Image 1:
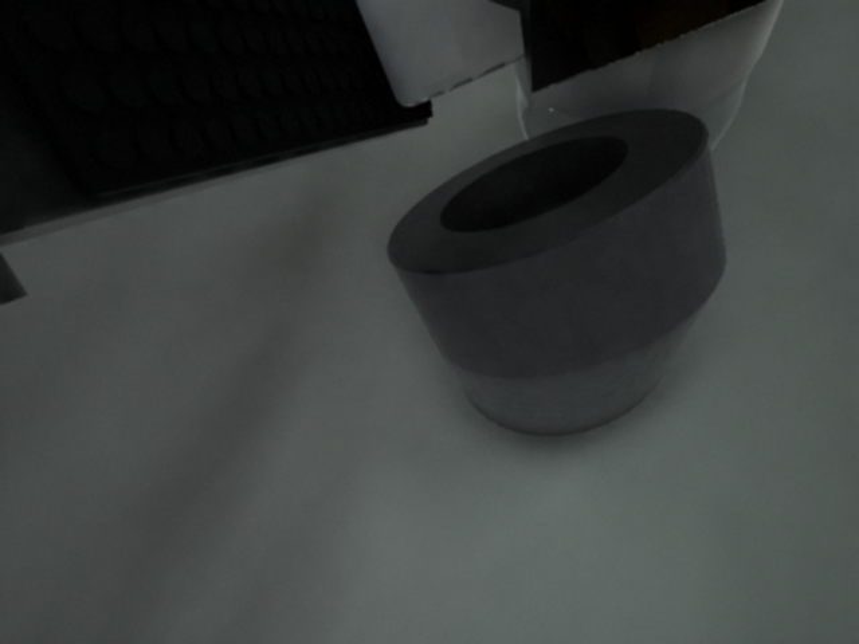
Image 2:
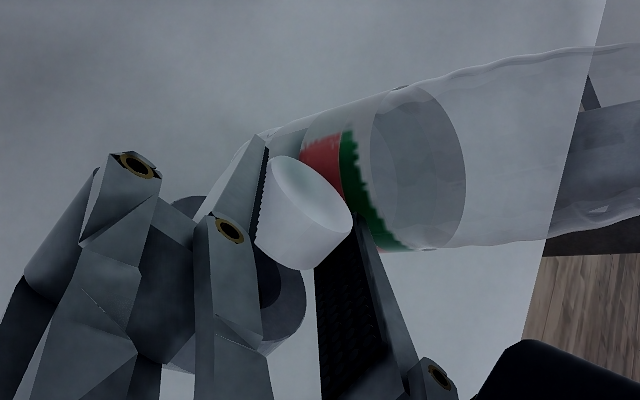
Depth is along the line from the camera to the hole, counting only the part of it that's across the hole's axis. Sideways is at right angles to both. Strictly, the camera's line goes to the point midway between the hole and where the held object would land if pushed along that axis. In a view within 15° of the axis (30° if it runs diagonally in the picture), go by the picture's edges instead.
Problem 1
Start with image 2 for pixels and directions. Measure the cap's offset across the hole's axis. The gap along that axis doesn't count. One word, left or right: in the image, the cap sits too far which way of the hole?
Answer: right

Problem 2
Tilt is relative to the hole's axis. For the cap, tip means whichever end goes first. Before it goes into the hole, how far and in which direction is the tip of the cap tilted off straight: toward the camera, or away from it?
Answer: 4.8° toward the camera

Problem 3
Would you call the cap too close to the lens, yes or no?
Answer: Yes

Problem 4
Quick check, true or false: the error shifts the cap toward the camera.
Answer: True
